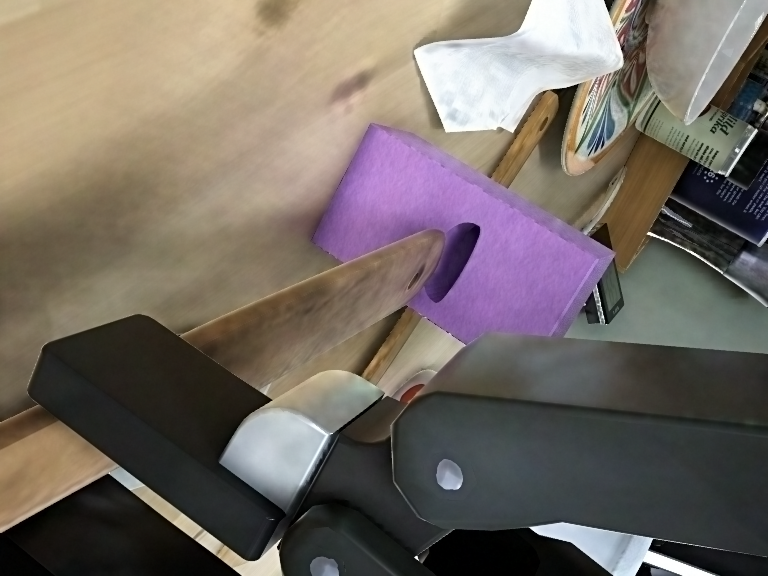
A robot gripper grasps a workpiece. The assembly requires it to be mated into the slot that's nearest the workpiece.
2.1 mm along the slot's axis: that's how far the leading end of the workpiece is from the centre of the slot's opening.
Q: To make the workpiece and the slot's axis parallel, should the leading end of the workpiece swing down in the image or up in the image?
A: Down
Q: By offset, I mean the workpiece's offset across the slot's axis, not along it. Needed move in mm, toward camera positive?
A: 8 mm
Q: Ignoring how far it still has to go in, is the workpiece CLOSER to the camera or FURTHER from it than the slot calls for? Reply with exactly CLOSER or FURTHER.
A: FURTHER
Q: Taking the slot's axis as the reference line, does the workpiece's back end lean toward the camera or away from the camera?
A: Toward
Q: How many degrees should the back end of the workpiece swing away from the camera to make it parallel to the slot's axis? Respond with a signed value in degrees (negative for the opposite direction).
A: 2
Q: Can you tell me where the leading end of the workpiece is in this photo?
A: [422, 260]
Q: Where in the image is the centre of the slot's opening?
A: [448, 259]
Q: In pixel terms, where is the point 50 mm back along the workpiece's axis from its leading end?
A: [367, 287]
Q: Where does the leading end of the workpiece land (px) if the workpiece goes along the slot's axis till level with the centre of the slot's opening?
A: [425, 260]
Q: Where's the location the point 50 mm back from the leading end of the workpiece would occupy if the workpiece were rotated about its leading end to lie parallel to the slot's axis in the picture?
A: [358, 270]
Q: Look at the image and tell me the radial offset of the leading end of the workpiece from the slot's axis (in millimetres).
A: 8 mm
